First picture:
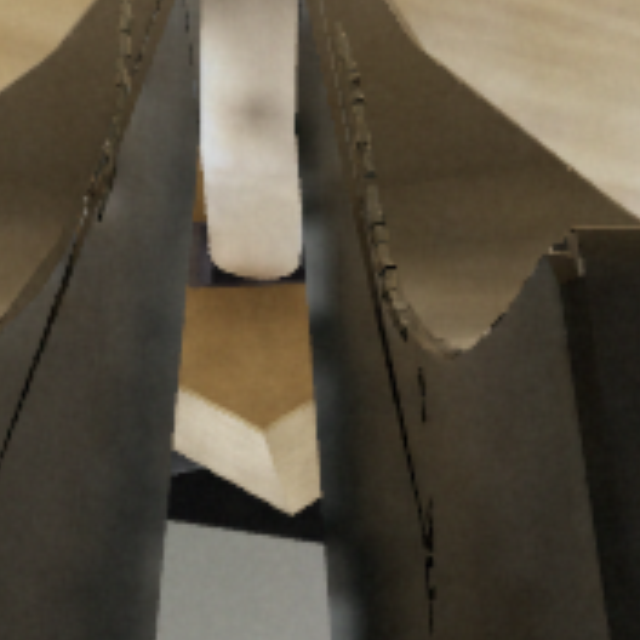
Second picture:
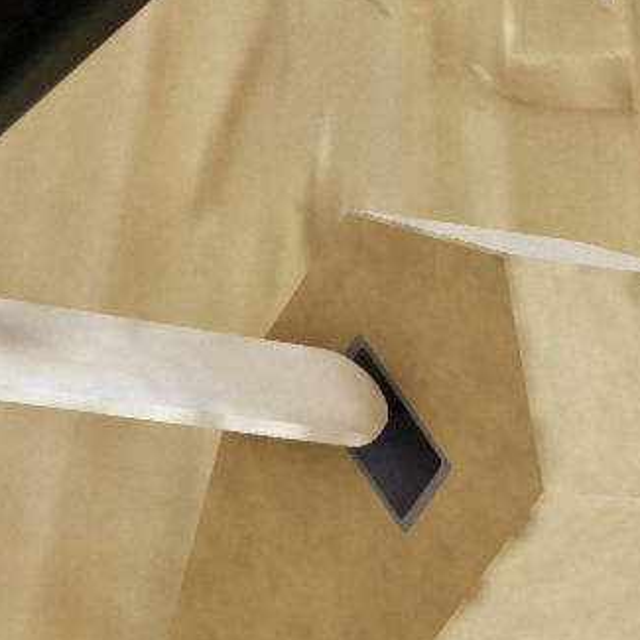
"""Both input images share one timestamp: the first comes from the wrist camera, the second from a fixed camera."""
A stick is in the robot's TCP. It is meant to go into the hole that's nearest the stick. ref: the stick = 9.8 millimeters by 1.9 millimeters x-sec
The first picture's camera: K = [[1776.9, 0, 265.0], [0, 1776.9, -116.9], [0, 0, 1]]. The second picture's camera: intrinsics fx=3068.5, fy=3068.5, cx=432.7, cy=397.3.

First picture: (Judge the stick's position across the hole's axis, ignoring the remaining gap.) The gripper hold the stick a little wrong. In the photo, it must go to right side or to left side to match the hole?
Right side
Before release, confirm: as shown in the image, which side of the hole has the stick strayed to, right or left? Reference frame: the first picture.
Left
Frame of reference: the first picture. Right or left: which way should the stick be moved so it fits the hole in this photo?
right
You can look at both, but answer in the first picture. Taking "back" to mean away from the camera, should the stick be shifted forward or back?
back
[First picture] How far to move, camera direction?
3 mm away from the camera.
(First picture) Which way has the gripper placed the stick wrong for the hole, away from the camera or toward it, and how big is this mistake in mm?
Toward the camera, 3 mm.
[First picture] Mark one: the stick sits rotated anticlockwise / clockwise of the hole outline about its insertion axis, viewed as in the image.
clockwise
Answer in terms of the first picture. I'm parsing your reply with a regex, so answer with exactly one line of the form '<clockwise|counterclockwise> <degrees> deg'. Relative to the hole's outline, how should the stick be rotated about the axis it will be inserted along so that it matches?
counterclockwise 6 deg
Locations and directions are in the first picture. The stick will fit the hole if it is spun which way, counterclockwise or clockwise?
counterclockwise
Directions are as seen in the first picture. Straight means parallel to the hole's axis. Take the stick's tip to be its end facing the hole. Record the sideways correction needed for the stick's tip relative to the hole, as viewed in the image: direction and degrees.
Right, 6°
